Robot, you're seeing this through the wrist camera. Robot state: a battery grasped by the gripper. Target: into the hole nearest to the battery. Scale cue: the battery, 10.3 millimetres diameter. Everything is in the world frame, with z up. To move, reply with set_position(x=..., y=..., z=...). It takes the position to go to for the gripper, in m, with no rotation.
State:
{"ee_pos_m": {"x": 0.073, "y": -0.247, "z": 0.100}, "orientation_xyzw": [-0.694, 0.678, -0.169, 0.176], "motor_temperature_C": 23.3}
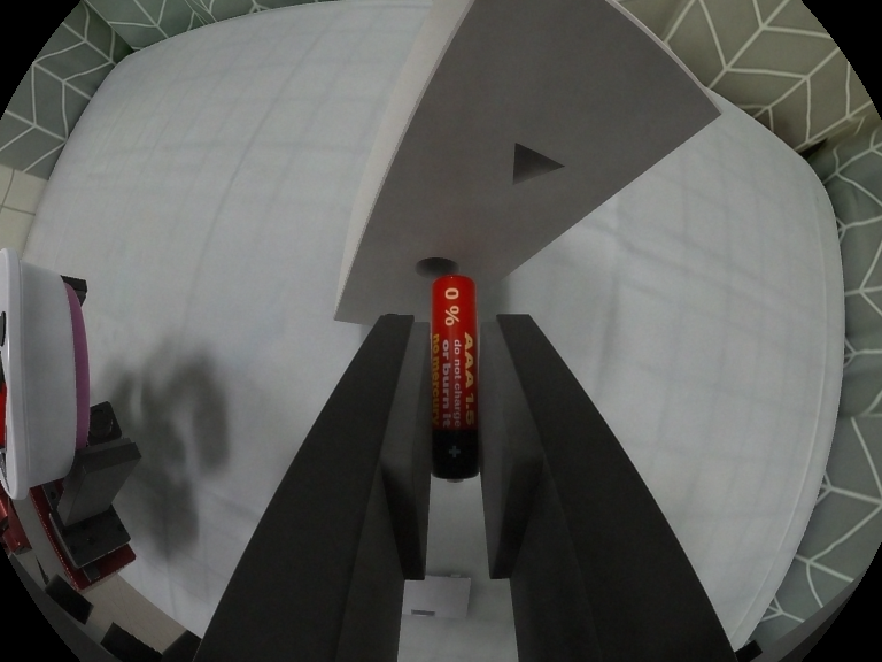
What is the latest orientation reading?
[-0.694, 0.678, -0.169, 0.176]
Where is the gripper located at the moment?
{"x": 0.073, "y": -0.247, "z": 0.100}
